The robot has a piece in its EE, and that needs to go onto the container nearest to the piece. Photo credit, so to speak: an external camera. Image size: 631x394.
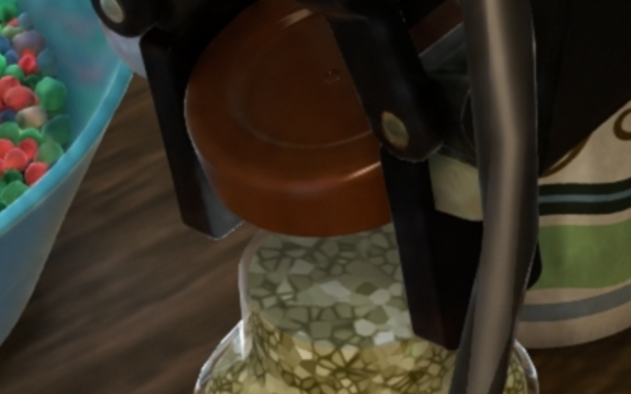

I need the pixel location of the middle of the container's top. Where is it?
(357, 268)
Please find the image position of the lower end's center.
(349, 126)
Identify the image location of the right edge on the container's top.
(479, 259)
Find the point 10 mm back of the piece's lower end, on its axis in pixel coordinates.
(332, 79)
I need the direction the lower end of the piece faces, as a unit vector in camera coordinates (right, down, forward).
[0.29, 0.64, 0.71]
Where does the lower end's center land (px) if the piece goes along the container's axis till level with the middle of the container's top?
(360, 273)
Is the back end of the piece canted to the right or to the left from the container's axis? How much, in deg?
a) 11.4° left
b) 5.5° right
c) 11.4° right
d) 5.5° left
a
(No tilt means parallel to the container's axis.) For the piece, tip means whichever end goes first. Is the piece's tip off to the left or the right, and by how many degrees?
The right, 11.4°
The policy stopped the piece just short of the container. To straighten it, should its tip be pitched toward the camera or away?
Its tip should be pitched toward the camera.
